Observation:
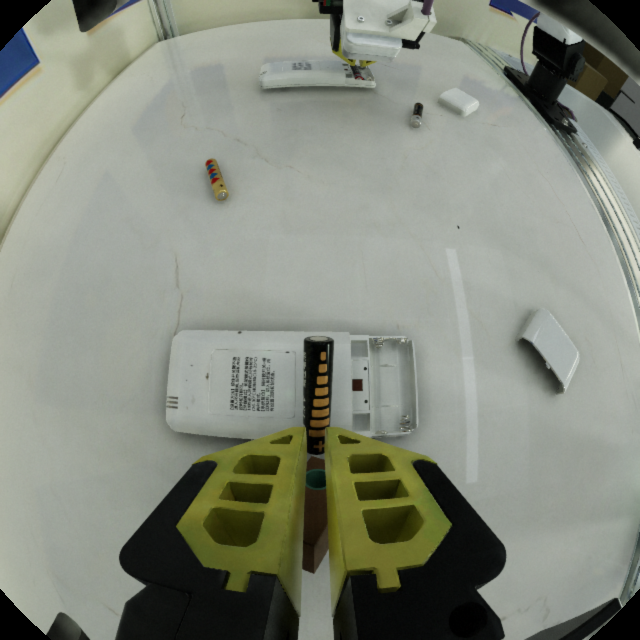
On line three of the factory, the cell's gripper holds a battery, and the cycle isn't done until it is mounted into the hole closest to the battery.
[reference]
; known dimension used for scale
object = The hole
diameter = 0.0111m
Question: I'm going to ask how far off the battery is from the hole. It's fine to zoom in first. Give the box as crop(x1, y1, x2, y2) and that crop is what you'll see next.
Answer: crop(220, 370, 420, 570)
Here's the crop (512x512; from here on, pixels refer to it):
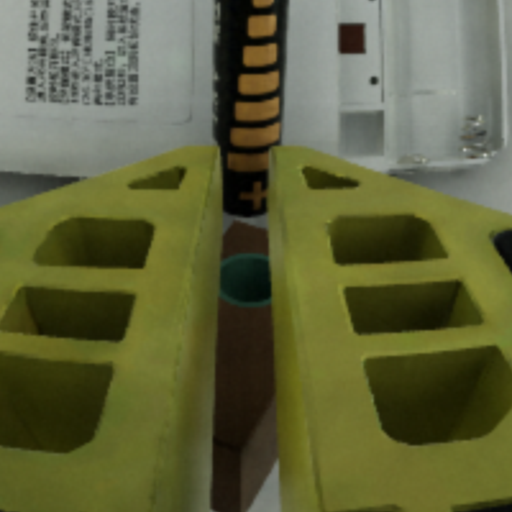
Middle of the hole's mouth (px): (250, 279)
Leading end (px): (245, 205)
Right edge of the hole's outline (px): (283, 279)
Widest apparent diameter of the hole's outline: 66 px
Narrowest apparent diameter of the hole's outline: 45 px
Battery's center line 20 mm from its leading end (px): (248, 90)
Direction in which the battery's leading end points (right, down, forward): [-0.03, 0.98, 0.17]
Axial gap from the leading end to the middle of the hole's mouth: 19.3 mm
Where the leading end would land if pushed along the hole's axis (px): (245, 291)

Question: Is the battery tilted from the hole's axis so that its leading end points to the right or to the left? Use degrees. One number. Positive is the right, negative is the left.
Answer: -1

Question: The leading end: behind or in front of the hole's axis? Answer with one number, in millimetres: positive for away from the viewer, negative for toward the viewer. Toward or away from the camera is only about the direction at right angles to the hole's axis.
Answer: -2.9

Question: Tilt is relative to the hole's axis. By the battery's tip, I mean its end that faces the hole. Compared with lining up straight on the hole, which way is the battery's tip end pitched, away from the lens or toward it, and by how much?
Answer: Toward the lens, 4°

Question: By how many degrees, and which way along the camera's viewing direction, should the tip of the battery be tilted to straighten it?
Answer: 4° away from the camera
